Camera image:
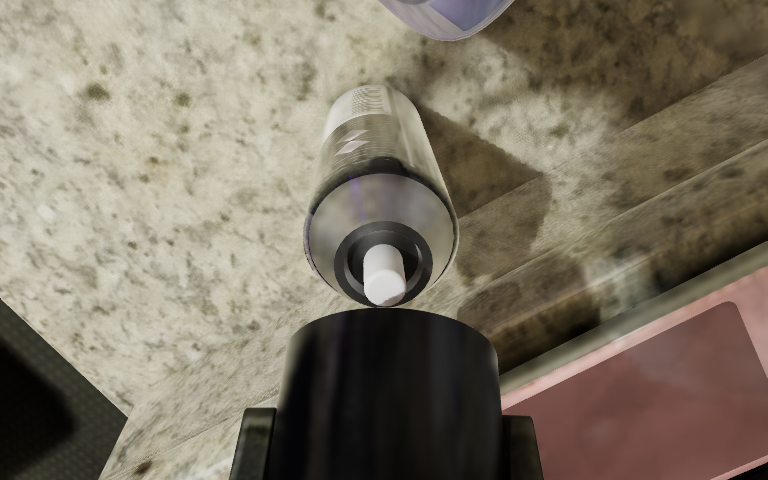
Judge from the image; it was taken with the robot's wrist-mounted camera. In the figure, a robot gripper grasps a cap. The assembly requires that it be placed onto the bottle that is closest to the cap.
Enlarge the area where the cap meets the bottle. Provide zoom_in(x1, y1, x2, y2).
zoom_in(260, 160, 580, 480)
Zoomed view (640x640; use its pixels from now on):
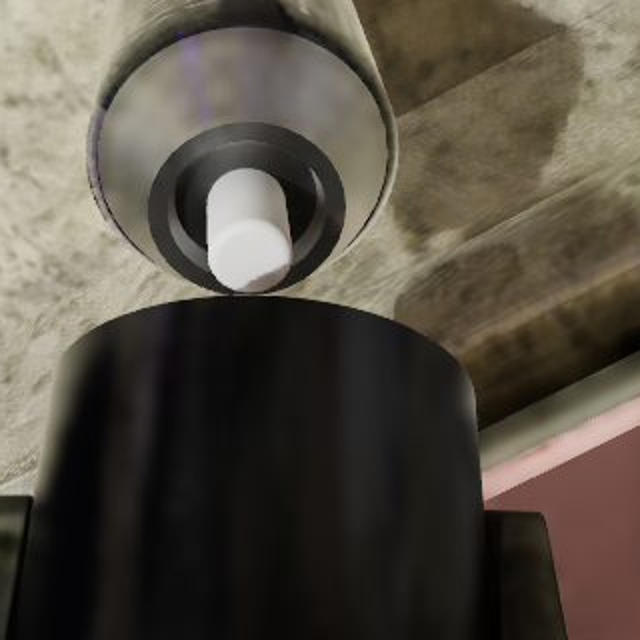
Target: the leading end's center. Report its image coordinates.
[261, 402]
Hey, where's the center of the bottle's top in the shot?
[250, 260]
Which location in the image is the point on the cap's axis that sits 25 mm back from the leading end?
[254, 611]
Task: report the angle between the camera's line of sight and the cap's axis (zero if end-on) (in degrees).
64°
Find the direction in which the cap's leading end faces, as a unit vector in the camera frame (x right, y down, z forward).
[0.04, -0.79, 0.62]
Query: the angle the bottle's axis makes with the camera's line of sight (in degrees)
31°
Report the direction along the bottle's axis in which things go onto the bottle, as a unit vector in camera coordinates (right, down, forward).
[-0.04, -0.44, 0.90]
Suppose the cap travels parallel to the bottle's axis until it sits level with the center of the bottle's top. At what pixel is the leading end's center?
[253, 292]
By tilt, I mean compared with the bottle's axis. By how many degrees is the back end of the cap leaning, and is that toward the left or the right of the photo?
6°, toward the left.
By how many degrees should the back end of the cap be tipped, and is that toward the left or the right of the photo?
6°, toward the right.
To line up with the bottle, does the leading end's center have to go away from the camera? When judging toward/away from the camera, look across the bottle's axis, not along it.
No
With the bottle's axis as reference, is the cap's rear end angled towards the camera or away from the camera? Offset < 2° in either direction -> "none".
Away
